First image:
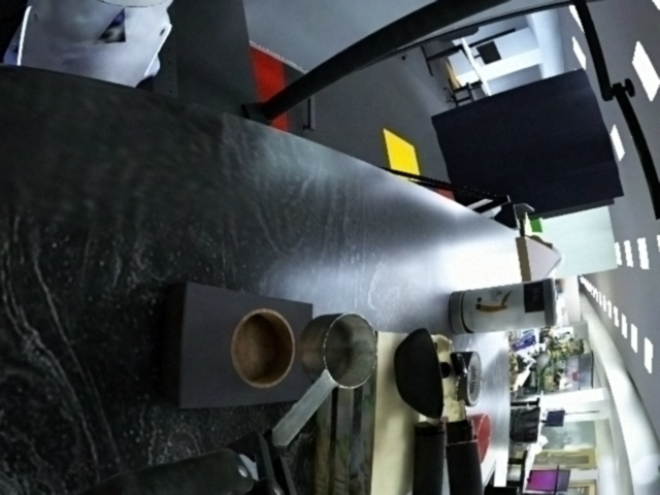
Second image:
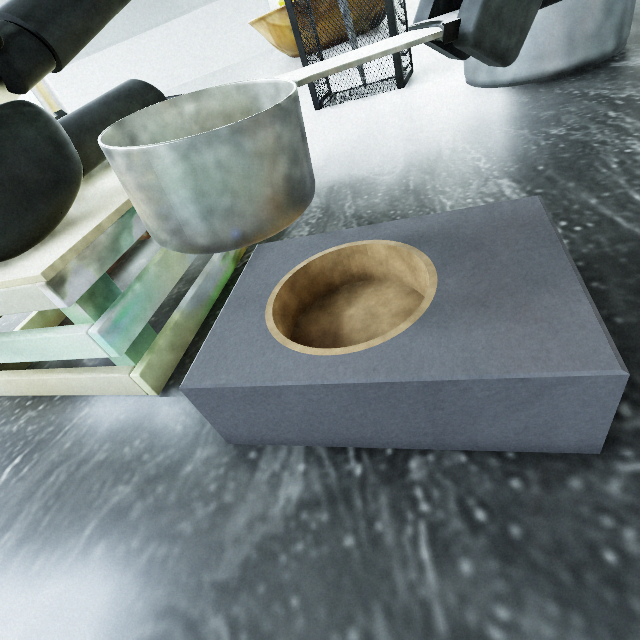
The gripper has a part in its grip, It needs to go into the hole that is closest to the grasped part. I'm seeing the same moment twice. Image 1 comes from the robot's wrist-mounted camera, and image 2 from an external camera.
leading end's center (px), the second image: (236, 211)
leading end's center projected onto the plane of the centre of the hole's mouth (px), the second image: (278, 299)
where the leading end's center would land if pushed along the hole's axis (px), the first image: (290, 347)
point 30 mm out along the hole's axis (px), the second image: (315, 191)
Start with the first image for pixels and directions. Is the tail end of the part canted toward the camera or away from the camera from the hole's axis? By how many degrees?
toward, 7°
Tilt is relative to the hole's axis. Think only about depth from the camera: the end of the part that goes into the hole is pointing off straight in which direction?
Away from the camera
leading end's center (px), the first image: (324, 349)
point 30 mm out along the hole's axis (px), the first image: (298, 351)
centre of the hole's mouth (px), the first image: (265, 348)
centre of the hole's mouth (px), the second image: (346, 289)
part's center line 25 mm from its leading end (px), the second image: (196, 102)
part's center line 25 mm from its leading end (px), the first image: (354, 350)
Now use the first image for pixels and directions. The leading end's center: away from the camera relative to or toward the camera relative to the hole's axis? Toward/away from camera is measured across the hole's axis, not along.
away
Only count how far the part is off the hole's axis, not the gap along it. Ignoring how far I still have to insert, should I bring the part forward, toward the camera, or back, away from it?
I should bring it forward.
